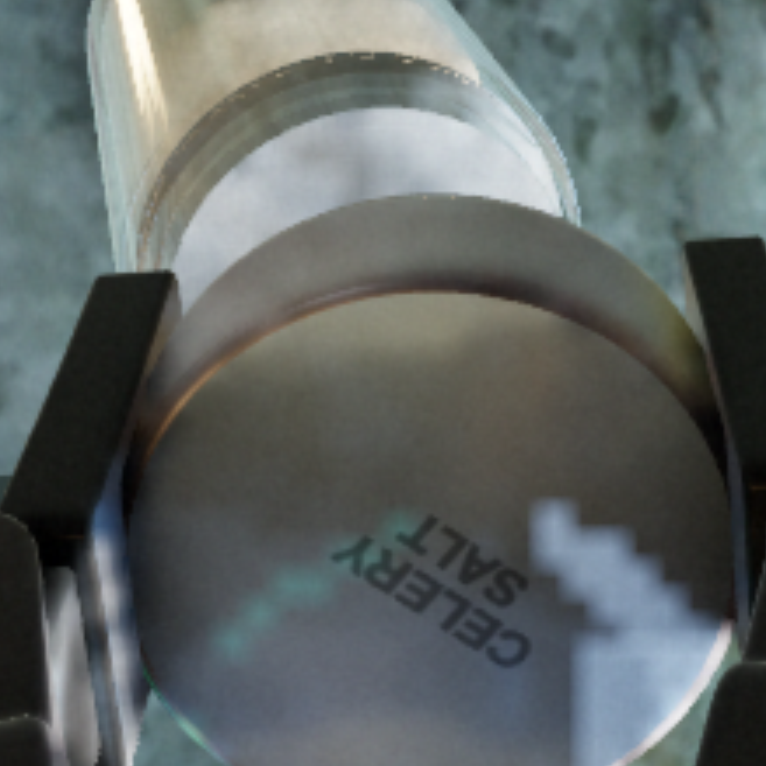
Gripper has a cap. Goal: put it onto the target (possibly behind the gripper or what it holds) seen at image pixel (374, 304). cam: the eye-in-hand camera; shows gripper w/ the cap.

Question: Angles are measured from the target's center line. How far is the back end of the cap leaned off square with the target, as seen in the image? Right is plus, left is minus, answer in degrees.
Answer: -12°
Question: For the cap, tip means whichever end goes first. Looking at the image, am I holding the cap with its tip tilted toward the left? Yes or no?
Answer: No
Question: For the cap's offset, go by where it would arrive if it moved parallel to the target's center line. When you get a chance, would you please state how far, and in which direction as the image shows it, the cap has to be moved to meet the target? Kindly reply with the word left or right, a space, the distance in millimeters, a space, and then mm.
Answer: right 0.7 mm
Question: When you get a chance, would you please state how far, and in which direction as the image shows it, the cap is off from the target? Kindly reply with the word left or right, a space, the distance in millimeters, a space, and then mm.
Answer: left 0.7 mm
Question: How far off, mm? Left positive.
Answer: 0.7 mm
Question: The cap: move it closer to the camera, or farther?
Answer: Closer
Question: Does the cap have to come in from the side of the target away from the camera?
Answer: Yes
